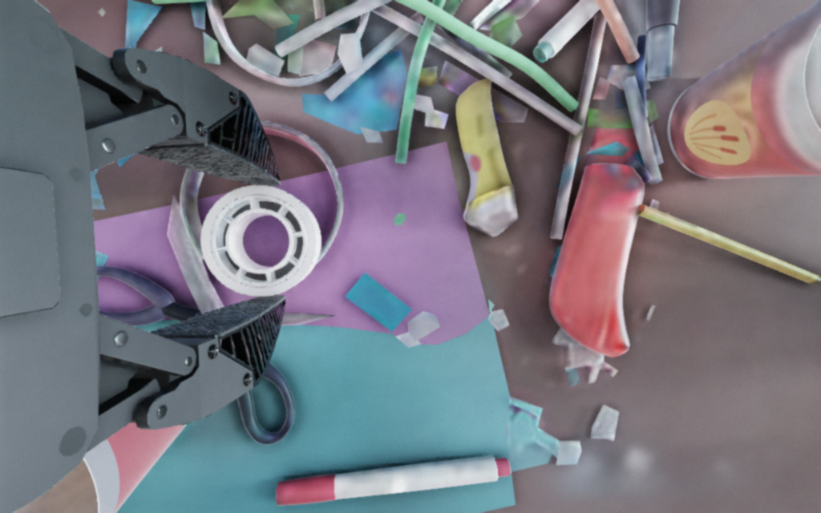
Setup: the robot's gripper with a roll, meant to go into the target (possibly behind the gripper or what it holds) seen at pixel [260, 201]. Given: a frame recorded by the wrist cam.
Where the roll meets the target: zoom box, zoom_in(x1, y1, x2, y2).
zoom_in(120, 10, 500, 390)
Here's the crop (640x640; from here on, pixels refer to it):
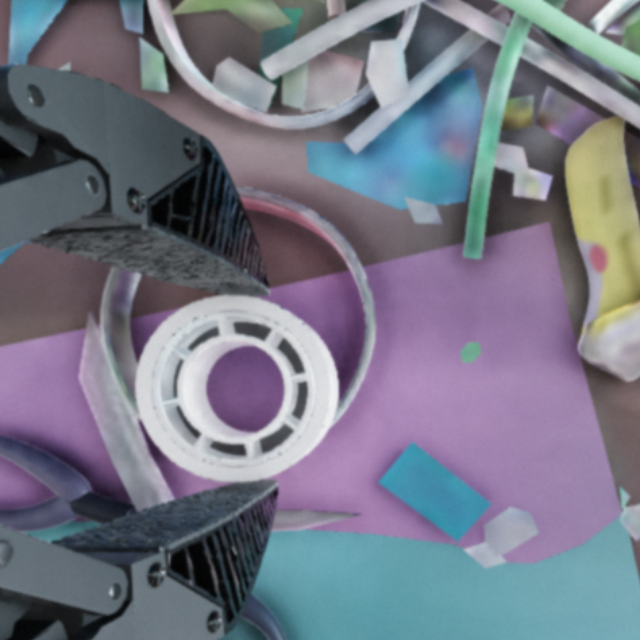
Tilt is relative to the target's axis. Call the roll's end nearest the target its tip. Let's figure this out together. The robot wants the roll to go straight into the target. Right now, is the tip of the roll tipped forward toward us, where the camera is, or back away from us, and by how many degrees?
Back away from us, 5 degrees.
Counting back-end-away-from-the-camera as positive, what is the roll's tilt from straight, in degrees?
-5 degrees
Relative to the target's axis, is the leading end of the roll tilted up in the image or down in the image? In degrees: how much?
down, 1°
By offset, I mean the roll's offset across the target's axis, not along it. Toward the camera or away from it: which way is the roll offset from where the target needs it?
Toward
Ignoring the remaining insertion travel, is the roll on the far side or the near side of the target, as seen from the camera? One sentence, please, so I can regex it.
It is on the near side.
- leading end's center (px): (251, 389)
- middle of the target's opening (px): (236, 321)
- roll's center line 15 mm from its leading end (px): (239, 389)
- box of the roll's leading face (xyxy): [162, 303, 338, 473]
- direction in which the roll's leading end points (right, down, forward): [-0.13, -0.04, 0.99]
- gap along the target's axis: 8.8 mm
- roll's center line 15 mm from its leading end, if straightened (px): (234, 389)
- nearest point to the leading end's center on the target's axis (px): (226, 319)
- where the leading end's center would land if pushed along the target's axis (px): (260, 389)
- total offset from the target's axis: 22.5 mm
